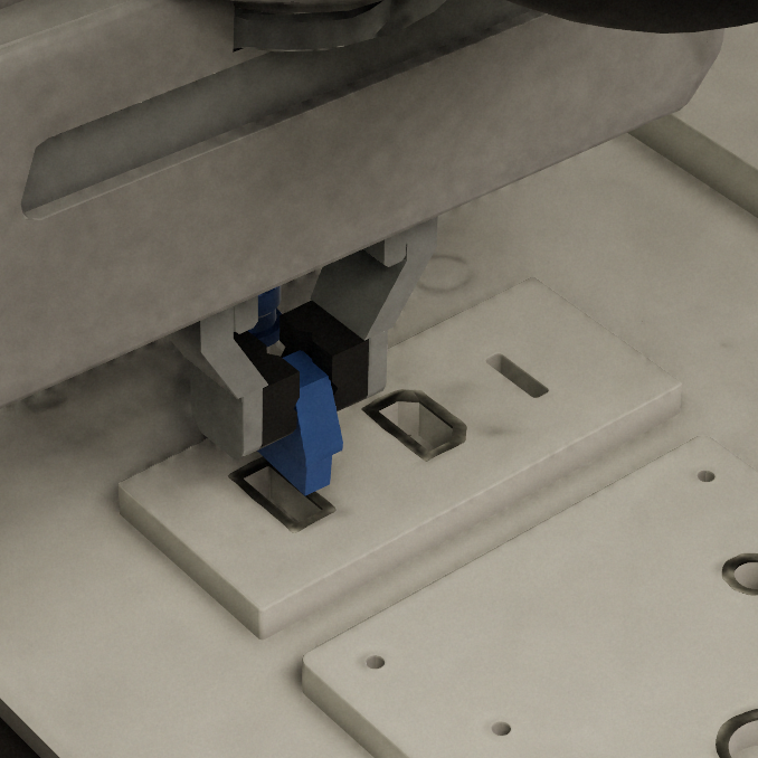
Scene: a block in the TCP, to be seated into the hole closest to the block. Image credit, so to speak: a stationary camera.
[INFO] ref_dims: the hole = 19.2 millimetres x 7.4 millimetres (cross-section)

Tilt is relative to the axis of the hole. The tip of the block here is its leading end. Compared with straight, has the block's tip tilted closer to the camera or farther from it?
Farther from the camera.
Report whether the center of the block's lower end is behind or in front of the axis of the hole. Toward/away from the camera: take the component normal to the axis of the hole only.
in front
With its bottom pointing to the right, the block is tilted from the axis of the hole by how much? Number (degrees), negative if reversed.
-3
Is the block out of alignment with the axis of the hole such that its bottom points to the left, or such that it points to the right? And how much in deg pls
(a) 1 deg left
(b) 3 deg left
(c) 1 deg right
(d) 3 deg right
b
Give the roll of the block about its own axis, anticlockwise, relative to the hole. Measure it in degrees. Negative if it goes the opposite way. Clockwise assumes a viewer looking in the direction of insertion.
-1
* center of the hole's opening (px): (282,493)
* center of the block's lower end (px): (291,465)
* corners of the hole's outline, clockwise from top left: (240,477), (268,462), (324,509), (296,524)
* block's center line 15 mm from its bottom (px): (294,411)
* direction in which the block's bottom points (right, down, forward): [-0.07, 0.77, 0.64]
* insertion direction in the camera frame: [-0.01, 0.79, 0.62]
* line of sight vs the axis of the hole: 49 deg
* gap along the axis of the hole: 8 mm
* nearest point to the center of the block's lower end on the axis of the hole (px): (281,463)
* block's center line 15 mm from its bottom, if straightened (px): (290,409)
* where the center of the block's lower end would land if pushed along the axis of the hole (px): (291,495)
